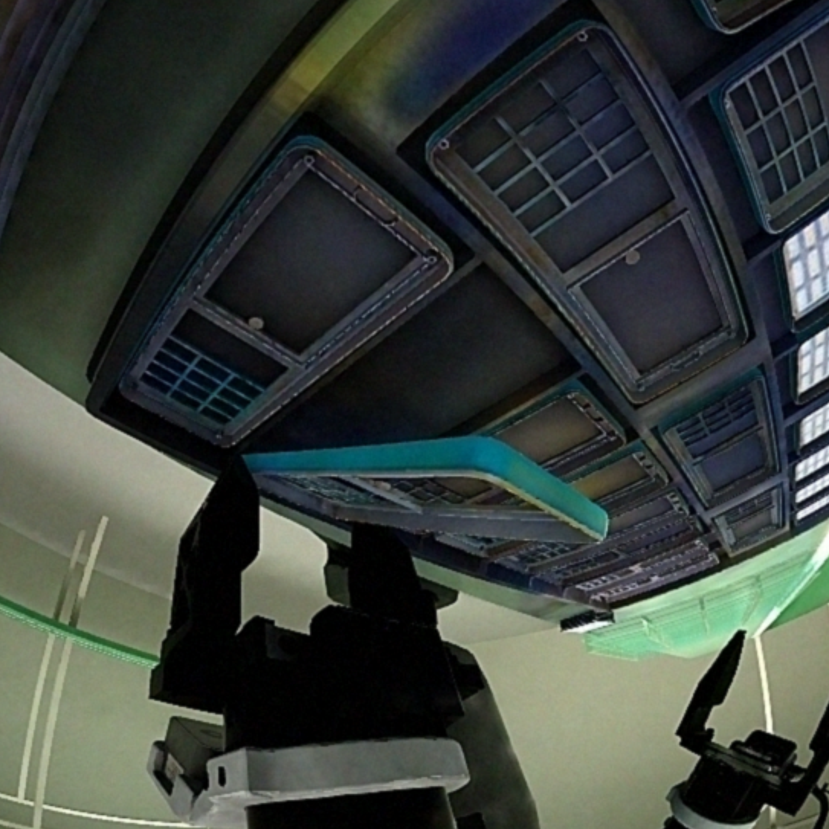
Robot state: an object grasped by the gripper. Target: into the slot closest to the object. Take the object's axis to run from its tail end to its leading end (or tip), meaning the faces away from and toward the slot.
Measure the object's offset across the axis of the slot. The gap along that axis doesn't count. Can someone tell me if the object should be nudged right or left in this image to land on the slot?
It should be nudged right.
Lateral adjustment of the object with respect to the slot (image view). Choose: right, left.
Right
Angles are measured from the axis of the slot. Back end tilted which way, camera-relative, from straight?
Away from the camera.
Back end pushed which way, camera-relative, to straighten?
Toward the camera.
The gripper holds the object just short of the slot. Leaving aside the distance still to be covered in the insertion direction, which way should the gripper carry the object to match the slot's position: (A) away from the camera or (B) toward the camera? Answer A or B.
A
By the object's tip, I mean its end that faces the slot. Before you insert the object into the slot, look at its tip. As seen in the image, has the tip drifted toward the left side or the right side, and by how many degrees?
The right side, 15 degrees
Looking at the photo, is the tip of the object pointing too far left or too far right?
It's pointing too far right.
